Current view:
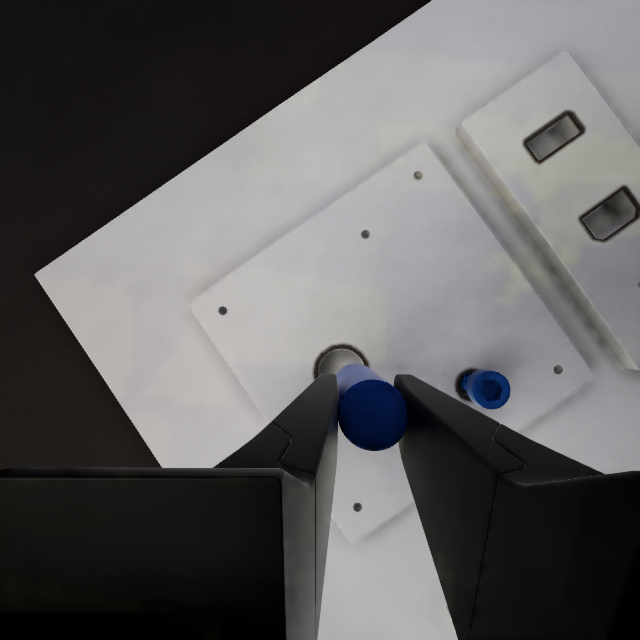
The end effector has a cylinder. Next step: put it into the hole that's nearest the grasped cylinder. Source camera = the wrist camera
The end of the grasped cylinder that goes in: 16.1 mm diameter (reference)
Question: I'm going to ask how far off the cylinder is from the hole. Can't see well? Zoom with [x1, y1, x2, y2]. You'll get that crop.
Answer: [300, 290, 440, 430]
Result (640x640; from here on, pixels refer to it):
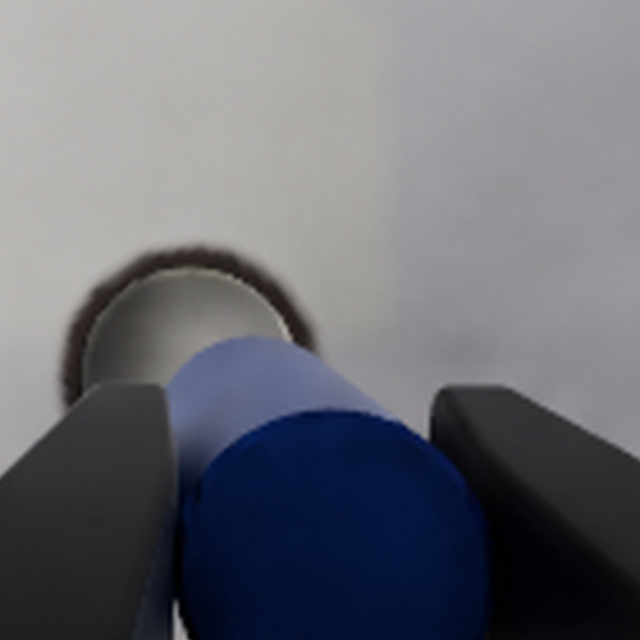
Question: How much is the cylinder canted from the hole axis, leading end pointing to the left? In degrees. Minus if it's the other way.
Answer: 1
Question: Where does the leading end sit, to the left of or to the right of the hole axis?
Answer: Right
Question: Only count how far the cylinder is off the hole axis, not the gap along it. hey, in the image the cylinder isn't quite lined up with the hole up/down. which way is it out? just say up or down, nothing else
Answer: down
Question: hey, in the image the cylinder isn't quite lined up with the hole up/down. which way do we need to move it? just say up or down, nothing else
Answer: up
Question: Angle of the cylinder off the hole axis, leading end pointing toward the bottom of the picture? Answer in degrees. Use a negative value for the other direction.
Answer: 0
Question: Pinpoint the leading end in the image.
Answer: (256, 442)
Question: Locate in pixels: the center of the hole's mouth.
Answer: (189, 376)
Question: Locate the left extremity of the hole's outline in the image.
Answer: (79, 376)
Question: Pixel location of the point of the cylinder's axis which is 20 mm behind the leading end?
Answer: (281, 482)
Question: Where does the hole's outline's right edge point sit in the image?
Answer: (299, 377)
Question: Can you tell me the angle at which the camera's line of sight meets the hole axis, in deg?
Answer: 6
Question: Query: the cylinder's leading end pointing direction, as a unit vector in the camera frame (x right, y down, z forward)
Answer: [0.01, 0.04, 1.00]
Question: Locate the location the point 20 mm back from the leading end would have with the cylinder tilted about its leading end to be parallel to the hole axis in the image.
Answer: (278, 485)
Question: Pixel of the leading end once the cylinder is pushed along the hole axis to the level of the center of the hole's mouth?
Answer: (244, 417)
